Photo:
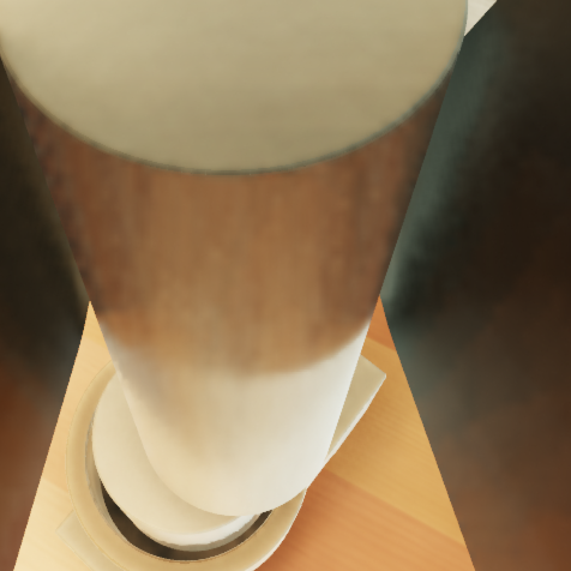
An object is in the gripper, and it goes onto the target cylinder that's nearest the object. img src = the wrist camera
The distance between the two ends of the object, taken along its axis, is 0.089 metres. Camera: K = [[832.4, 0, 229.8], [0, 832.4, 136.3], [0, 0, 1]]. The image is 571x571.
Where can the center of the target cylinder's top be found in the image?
[187, 428]

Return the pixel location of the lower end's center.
[236, 412]

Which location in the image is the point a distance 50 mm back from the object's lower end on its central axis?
[234, 262]

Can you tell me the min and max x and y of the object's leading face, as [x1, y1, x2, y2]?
[140, 320, 333, 516]

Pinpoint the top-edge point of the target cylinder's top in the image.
[190, 333]

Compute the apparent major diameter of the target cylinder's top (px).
202 px

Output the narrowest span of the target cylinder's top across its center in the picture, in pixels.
190 px

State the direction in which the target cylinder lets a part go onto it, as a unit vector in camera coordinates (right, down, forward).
[0.01, 0.51, 0.86]

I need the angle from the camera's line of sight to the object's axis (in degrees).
16.4 degrees

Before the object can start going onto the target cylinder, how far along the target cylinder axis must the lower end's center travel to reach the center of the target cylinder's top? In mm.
Unclear from nearly end-on: probably 0 to 12 mm. A side view would help.

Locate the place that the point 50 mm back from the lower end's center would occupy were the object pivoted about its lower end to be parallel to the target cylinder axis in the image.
[237, 295]

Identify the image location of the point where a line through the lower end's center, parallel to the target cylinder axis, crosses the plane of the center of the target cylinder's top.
[236, 415]

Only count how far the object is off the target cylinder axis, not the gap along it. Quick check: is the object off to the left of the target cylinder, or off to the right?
It's off to the right.

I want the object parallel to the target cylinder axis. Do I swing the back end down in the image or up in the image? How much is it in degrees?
Down, 4.0 degrees

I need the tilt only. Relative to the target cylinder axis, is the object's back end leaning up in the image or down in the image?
Up

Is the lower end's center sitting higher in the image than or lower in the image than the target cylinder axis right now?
Higher

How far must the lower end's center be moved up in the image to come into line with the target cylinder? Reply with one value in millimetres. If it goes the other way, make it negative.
-1.9
